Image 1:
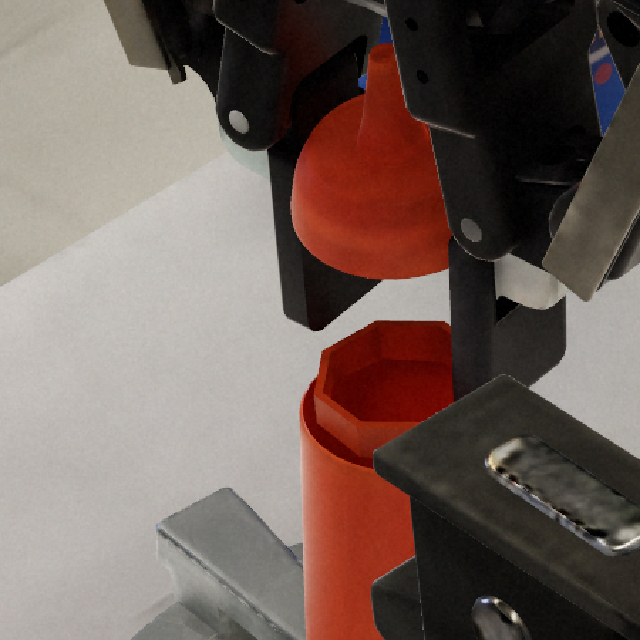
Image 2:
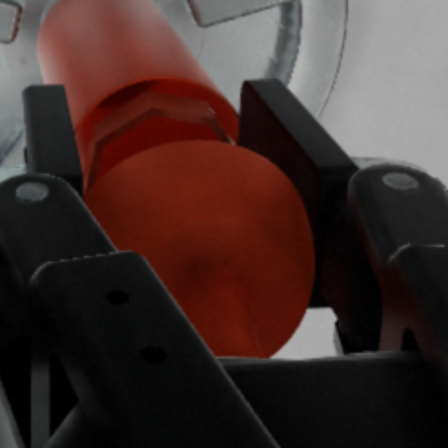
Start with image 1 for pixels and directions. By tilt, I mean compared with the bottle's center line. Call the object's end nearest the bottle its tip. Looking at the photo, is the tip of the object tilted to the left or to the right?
To the right.
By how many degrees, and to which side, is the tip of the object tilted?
3° to the right
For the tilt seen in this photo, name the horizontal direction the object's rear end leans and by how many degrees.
Left, 3°
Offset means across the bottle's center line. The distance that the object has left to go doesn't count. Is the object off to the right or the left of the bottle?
It's off to the right.
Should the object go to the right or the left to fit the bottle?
It should go to the left.
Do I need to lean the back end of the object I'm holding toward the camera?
No.
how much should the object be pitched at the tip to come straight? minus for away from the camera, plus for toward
+6°
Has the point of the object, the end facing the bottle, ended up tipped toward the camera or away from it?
Away from it
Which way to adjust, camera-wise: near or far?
Near.
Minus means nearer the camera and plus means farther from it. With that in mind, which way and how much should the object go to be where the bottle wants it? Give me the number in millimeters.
-5.8 mm
